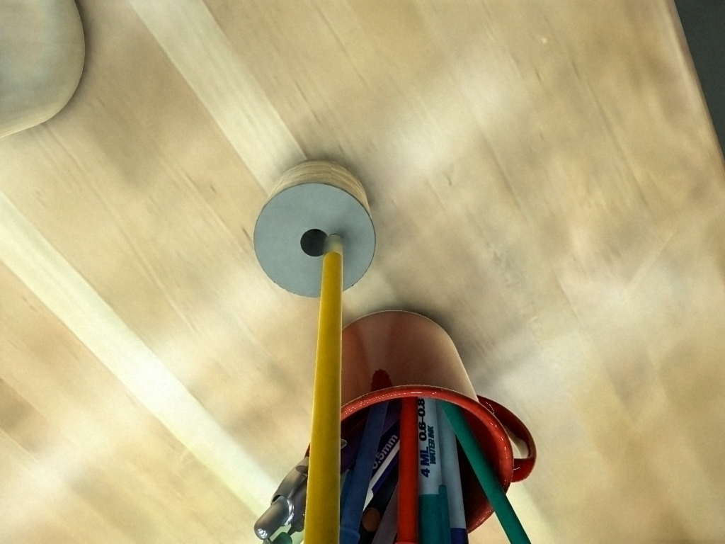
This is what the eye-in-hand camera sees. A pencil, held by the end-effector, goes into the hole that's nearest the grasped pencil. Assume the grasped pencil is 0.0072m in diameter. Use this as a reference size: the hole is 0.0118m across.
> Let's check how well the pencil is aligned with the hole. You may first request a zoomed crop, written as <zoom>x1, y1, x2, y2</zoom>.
<zoom>270, 160, 390, 280</zoom>
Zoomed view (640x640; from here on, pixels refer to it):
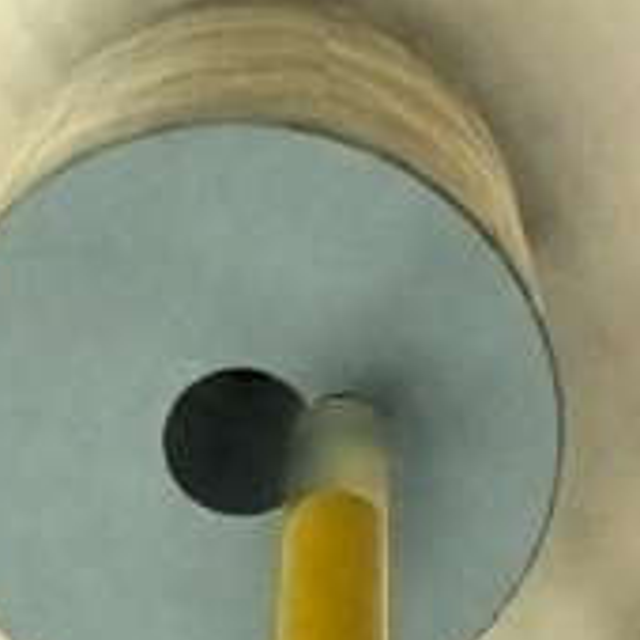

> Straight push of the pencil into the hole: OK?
Not yet. Tilt the pencil's rear end 12° towards the camera, pivoting on its leading end. Shift the pencil 0.0074 m left and 0.0029 m away from the camera. Then slide it straight in.
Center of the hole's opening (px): (241, 443)
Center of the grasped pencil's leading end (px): (341, 425)
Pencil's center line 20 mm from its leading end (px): (334, 574)
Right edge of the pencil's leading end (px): (382, 427)
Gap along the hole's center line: 0.0033 m
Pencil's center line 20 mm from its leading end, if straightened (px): (342, 520)
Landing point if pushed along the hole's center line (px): (341, 411)
